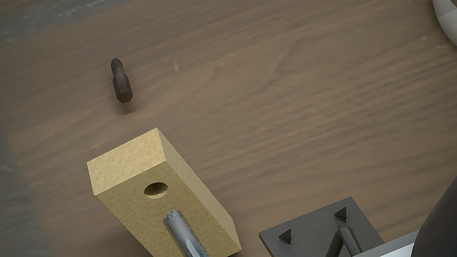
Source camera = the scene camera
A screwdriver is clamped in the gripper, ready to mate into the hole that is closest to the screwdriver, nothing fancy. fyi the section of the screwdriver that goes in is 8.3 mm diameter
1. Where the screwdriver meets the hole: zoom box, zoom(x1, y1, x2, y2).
zoom(90, 137, 210, 257)
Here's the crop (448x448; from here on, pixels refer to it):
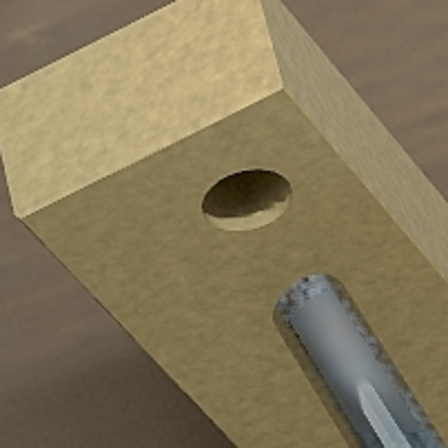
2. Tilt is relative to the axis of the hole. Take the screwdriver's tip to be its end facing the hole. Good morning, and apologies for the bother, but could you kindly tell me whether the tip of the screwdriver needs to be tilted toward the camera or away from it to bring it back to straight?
Toward
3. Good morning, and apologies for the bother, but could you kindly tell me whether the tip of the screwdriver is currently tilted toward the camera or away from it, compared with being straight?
Away
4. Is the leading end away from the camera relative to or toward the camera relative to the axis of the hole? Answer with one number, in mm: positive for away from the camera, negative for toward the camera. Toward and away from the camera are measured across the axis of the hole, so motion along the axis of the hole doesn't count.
-1.7
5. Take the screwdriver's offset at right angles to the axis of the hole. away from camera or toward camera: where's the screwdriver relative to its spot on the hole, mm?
toward camera, 1.7 mm
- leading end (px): (309, 305)
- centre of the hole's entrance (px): (247, 200)
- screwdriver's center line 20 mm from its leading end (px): (384, 425)
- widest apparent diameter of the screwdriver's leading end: 80 px
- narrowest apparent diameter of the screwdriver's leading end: 56 px
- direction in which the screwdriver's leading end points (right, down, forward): [-0.41, -0.56, 0.72]
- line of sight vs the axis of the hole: 51°
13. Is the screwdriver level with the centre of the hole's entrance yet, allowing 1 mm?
no
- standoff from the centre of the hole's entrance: 17.2 mm
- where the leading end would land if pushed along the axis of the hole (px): (276, 182)
